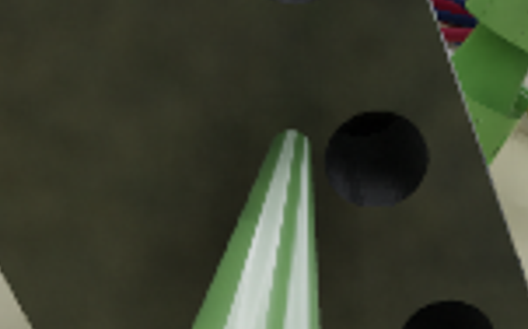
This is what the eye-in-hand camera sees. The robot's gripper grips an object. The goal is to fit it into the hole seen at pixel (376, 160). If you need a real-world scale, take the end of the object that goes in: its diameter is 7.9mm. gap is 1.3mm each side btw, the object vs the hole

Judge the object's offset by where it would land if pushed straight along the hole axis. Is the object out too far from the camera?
No
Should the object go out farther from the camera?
Yes
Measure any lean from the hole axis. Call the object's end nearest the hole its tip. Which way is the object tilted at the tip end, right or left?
Right
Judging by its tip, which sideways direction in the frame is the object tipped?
Right
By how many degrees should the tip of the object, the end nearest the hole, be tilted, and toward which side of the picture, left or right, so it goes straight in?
8° to the left
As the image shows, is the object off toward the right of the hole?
No
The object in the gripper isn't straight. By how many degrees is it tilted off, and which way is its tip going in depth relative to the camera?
8°, tip toward the camera
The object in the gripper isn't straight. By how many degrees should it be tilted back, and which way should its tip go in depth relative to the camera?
8°, tip away from the camera
